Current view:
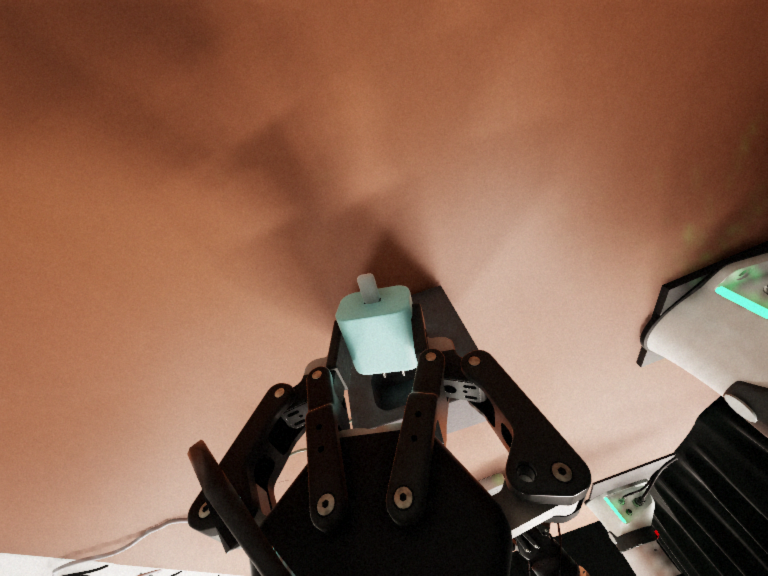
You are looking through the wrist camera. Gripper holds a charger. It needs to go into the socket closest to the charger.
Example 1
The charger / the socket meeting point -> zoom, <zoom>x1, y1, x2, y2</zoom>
<zoom>300, 260, 520, 480</zoom>
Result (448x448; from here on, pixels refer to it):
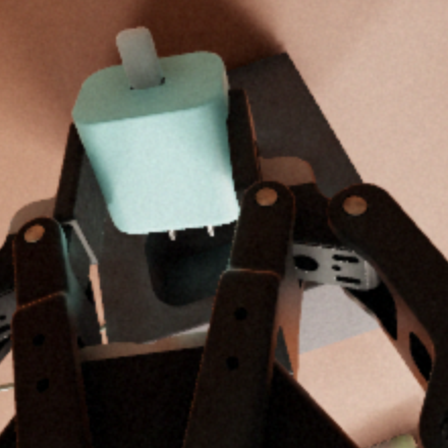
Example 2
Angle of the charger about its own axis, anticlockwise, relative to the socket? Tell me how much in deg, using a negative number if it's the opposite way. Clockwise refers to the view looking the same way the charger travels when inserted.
-15
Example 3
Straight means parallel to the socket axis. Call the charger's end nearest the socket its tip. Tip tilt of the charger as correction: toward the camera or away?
As correction, the tip should be tilted 12° away from the camera.
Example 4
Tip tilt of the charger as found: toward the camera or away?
As found, the tip is tilted 12° toward the camera.
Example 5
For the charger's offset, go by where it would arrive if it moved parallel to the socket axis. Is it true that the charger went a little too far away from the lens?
No
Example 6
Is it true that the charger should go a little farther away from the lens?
Yes
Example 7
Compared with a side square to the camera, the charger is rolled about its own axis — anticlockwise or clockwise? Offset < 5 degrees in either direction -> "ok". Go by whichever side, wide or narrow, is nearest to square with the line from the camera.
clockwise
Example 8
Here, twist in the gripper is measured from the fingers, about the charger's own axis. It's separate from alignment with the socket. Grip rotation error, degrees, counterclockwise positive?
-3°
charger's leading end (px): (192, 231)
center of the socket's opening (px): (212, 248)
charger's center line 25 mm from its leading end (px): (174, 172)
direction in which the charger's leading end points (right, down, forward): [0.24, 0.85, 0.47]
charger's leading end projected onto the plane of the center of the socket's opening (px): (203, 258)
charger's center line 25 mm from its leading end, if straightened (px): (174, 185)
